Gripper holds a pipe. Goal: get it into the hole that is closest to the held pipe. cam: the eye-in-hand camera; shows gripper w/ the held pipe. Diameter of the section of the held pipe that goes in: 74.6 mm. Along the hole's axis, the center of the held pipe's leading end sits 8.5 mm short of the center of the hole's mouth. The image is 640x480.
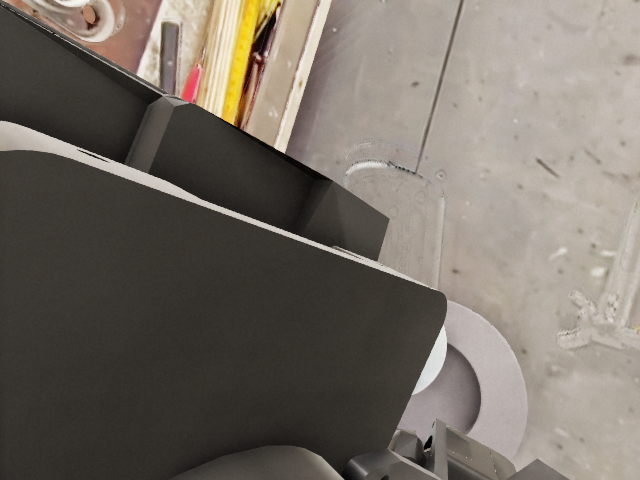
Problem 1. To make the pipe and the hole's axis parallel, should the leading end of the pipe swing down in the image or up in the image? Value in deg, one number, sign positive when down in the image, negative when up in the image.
-3.4
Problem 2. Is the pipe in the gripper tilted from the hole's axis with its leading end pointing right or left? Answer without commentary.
right
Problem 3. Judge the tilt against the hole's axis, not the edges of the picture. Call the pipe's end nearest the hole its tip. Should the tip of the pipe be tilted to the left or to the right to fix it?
The tip should be tilted to the left.
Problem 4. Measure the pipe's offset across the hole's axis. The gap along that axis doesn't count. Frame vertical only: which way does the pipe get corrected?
Toward the bottom
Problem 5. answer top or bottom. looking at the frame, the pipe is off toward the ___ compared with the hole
top
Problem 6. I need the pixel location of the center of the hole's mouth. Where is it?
(422, 390)
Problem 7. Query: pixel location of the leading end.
(394, 341)
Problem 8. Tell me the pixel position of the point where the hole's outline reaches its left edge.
(370, 387)
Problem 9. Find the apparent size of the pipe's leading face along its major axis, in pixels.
108 px
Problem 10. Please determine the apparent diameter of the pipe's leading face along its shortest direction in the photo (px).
97 px
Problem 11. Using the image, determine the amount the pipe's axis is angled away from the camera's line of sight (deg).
25.4°
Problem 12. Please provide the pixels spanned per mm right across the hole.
1.5
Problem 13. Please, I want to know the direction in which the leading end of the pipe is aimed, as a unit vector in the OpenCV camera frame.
[0.58, 0.23, 0.78]
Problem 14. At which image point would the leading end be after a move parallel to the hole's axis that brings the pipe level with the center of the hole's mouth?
(397, 341)
